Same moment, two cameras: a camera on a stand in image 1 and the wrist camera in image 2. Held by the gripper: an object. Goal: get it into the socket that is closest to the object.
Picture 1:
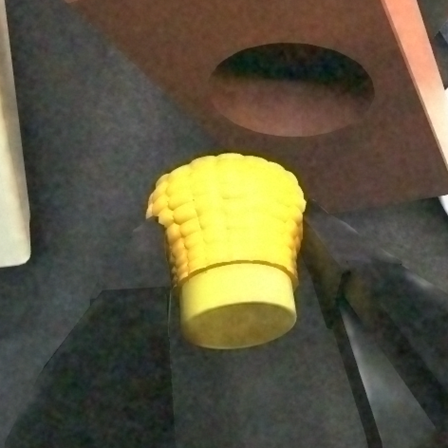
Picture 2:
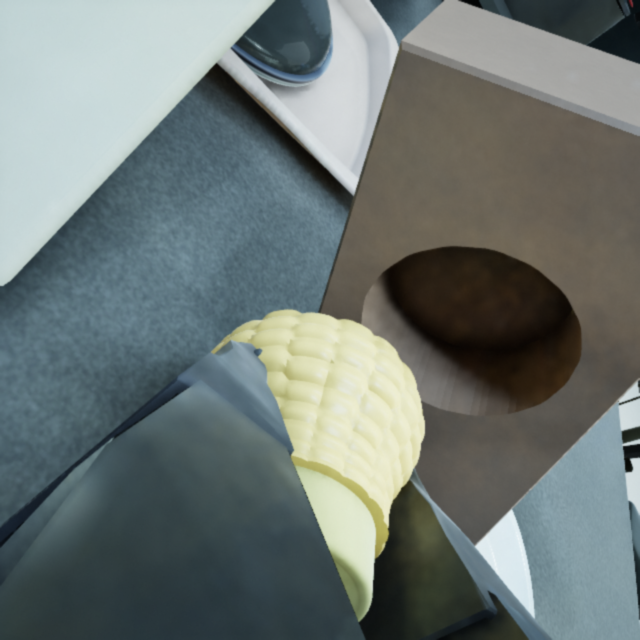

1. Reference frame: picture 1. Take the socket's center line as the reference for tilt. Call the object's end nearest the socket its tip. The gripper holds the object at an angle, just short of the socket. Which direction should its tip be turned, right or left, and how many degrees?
Right, 7 degrees

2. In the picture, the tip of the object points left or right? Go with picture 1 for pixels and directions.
left

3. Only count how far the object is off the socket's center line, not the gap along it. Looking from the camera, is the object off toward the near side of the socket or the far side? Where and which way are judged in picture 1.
Far side

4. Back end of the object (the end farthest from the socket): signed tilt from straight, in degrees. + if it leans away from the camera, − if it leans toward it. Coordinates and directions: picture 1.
-12°

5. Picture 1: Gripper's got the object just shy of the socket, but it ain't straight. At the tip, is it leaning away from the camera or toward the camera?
Away

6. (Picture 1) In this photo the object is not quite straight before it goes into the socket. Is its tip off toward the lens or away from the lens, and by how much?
Away from the lens, 12°

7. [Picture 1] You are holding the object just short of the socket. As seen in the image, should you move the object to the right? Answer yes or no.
Yes
